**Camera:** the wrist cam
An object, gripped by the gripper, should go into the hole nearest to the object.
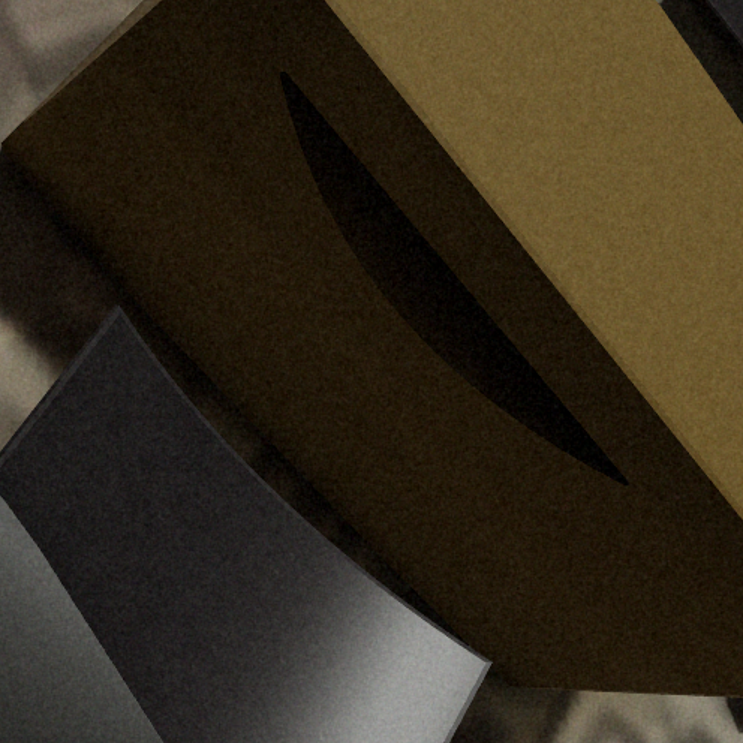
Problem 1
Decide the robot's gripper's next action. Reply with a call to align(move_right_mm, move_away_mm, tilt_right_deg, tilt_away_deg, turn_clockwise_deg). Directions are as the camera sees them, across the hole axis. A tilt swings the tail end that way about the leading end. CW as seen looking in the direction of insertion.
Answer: align(-0.1, -1.8, -2, -3, 0)

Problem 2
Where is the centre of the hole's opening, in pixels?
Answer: (434, 305)

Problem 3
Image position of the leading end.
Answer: (301, 499)

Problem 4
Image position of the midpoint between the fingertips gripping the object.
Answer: (169, 740)

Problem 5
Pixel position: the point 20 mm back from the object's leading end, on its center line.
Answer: (179, 687)

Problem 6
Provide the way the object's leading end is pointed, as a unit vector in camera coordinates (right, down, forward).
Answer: [0.52, -0.76, 0.39]

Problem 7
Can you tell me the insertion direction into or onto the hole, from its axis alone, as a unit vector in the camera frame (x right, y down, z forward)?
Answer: [0.53, -0.73, 0.44]

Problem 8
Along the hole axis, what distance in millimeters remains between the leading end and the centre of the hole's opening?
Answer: 24.1 mm

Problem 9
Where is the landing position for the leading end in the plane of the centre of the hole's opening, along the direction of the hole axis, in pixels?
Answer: (429, 315)

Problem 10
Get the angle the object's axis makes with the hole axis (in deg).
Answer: 3°
